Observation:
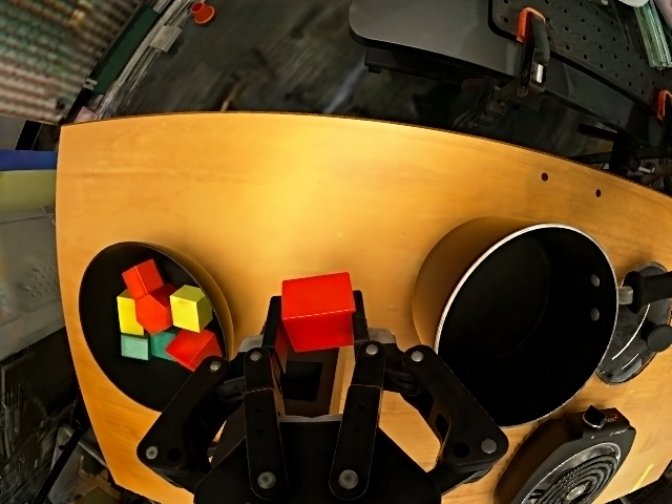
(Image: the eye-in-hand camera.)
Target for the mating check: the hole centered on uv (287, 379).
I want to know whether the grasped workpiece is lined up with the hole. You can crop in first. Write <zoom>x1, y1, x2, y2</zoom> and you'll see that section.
<zoom>200, 200, 480, 480</zoom>
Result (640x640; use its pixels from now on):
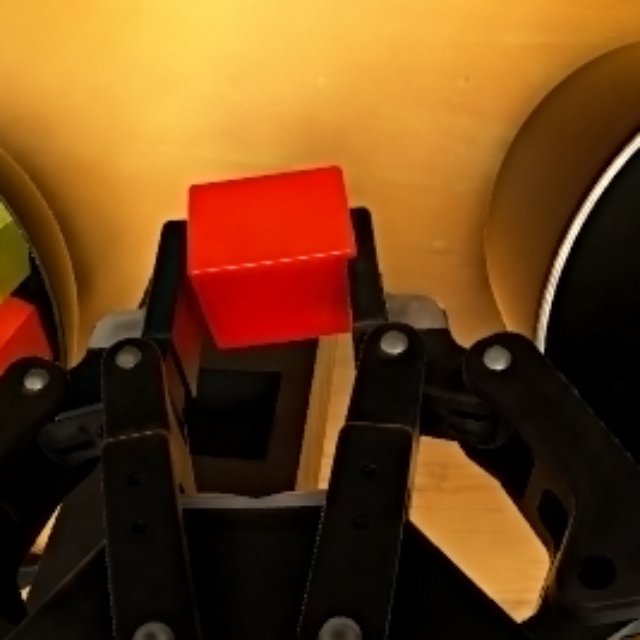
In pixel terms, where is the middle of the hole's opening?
[201, 409]
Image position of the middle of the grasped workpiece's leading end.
[285, 299]
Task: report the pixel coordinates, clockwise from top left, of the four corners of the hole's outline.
[146, 363], [282, 372], [265, 460], [117, 446]
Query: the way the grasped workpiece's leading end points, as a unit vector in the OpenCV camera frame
[0.09, 0.71, 0.70]
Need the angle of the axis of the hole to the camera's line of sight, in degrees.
39°
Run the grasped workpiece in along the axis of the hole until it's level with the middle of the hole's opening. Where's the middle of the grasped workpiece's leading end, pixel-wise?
[299, 374]
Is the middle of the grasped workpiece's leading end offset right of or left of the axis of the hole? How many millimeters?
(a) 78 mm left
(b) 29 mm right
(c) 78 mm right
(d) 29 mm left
b
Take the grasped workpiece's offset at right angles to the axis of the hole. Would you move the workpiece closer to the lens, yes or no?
Yes
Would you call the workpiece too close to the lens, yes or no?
No
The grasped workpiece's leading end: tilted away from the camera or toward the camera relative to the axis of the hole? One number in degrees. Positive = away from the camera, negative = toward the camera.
13
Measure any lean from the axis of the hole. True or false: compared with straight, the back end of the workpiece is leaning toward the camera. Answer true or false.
true
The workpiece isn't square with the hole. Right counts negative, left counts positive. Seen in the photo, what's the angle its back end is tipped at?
3°
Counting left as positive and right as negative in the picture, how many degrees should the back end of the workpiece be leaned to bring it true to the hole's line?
-3°
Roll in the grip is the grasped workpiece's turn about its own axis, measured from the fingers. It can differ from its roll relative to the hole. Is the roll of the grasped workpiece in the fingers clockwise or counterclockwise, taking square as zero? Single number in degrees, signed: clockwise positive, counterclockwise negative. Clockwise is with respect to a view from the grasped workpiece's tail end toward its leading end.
-4
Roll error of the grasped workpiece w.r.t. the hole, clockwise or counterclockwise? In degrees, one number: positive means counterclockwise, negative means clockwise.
12
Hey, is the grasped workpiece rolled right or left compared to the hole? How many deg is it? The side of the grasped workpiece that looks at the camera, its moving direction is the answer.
right, 12°
